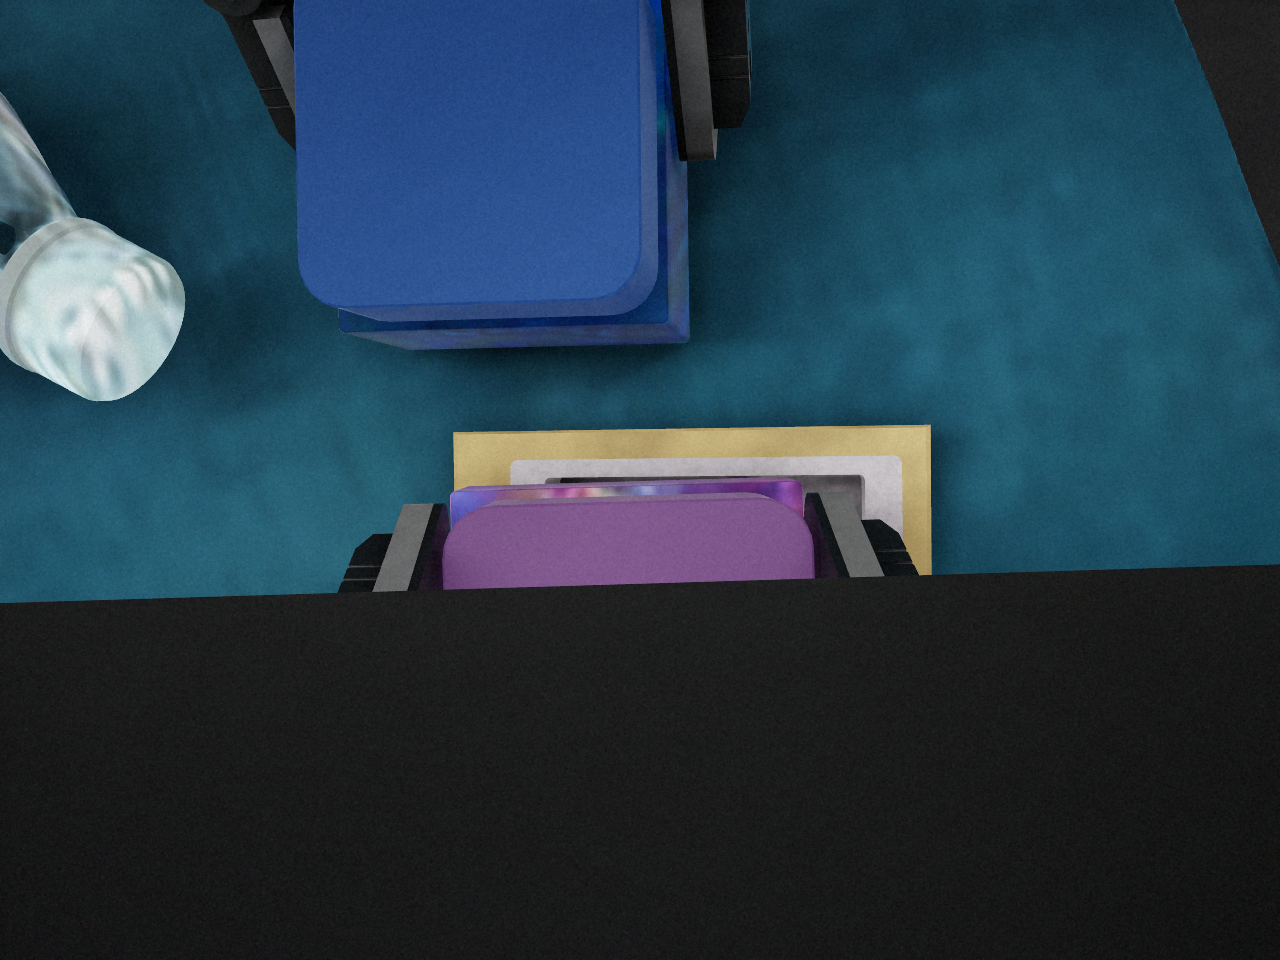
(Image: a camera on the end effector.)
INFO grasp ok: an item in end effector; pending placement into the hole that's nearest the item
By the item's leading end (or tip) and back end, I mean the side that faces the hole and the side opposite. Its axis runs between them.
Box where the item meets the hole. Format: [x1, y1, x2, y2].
[290, 200, 1030, 940]
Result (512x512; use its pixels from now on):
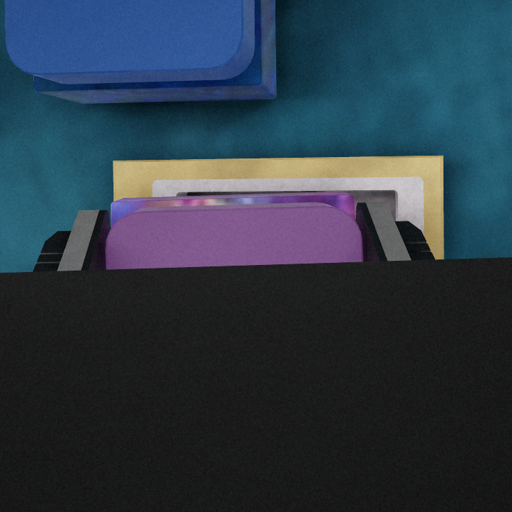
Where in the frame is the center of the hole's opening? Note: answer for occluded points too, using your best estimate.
(285, 248)
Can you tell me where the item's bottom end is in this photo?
(234, 251)
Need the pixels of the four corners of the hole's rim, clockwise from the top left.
(175, 192), (398, 189), (399, 306), (177, 303)
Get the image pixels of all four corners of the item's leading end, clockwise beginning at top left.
(119, 198), (344, 191), (347, 304), (123, 311)
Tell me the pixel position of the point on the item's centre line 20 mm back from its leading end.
(234, 259)
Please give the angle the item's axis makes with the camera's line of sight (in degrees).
6
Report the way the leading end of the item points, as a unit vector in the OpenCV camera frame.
[-0.01, -0.03, 1.00]
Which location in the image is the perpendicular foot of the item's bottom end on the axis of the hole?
(282, 250)
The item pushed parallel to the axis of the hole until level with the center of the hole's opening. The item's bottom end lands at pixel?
(238, 248)
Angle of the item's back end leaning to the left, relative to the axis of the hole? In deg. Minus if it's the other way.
-9
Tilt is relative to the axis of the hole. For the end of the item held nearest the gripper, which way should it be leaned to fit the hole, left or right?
left
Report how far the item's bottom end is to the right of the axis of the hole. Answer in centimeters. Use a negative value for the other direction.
-1.35
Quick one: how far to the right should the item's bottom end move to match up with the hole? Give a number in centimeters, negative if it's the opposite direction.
1.35
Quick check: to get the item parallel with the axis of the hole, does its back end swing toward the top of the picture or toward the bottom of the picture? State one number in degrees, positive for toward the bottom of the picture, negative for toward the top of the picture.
0
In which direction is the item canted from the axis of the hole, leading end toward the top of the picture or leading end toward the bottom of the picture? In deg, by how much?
0°
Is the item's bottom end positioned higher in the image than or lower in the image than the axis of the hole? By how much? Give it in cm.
0.04 cm lower
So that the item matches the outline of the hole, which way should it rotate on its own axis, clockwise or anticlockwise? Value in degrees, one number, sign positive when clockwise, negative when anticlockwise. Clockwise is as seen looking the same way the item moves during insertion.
1
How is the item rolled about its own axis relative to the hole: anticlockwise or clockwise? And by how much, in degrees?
1° anticlockwise
